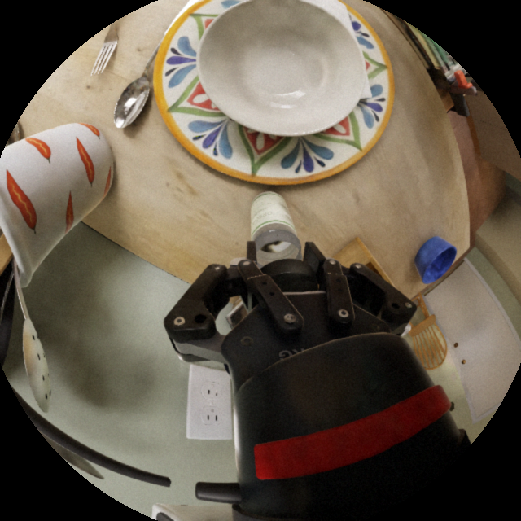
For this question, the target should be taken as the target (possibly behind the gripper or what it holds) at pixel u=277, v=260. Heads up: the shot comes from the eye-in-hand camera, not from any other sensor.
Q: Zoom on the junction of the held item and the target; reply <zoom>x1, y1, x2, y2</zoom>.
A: <zoom>230, 210, 330, 310</zoom>
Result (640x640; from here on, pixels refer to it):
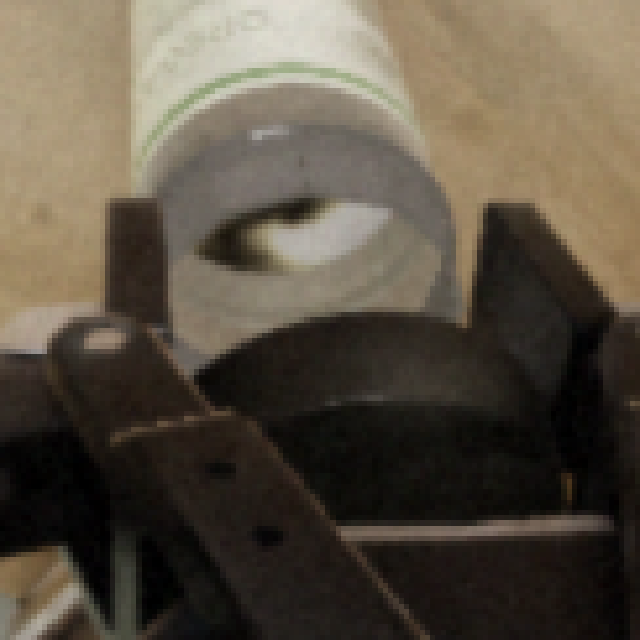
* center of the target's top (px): (305, 320)
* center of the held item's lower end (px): (349, 456)
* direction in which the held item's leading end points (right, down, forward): [-0.06, -0.68, 0.73]
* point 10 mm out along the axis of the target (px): (315, 370)
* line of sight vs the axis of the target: 42 degrees
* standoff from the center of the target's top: 21.6 mm
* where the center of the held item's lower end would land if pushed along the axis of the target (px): (326, 342)
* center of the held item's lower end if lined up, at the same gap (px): (326, 434)

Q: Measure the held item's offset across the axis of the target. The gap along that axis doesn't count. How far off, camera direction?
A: 4.7 mm too far from the camera.

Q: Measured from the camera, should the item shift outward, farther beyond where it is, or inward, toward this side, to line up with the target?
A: Inward

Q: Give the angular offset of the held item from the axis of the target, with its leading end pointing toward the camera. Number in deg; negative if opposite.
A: +2

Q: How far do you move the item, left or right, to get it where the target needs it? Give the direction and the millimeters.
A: 2.2 mm left

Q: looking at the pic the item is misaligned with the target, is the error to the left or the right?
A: to the right
